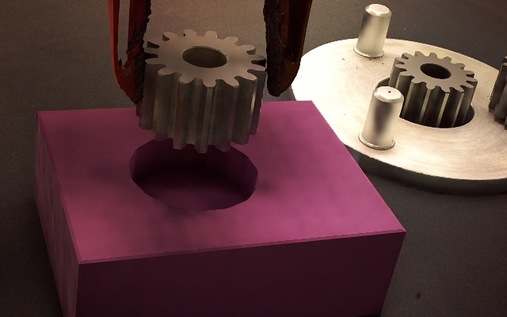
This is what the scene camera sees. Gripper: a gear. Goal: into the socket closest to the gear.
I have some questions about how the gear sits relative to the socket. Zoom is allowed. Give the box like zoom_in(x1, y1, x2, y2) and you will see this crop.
zoom_in(50, 30, 280, 260)
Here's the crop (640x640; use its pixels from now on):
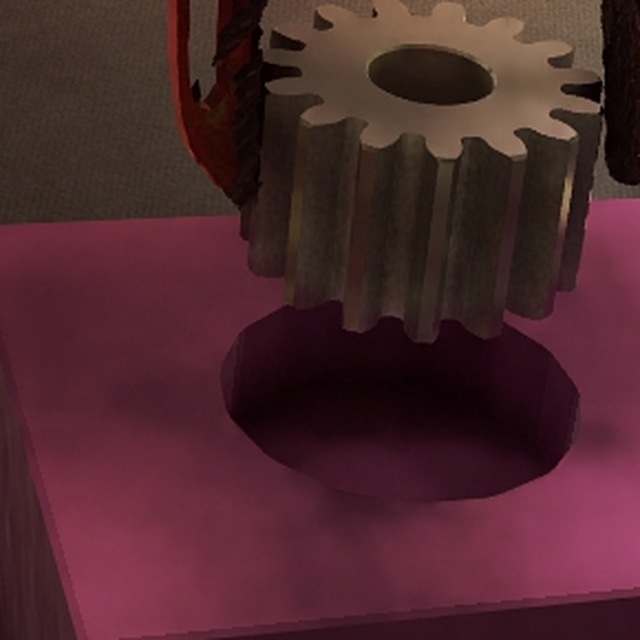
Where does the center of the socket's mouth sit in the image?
[402, 391]
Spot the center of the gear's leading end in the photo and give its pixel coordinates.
[410, 252]
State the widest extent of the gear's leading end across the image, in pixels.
338
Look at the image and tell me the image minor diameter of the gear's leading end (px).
171
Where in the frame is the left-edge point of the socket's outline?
[220, 365]
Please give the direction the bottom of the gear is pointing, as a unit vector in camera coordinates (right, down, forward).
[-0.13, 0.83, 0.53]
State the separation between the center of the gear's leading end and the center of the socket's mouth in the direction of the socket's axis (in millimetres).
20
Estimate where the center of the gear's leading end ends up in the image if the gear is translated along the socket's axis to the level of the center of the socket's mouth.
[391, 382]
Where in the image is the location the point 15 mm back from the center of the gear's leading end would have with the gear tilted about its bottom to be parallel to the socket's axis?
[425, 147]
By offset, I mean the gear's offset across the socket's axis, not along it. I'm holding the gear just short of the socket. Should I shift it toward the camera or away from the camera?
I should shift it toward the camera.
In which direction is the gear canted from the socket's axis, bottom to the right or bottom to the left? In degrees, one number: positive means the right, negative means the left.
+1
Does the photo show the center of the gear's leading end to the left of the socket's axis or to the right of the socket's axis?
Left
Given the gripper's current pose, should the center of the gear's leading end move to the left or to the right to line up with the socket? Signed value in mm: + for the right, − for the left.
+2
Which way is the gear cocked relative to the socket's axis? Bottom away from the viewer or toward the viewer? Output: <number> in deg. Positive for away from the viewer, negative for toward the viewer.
-1
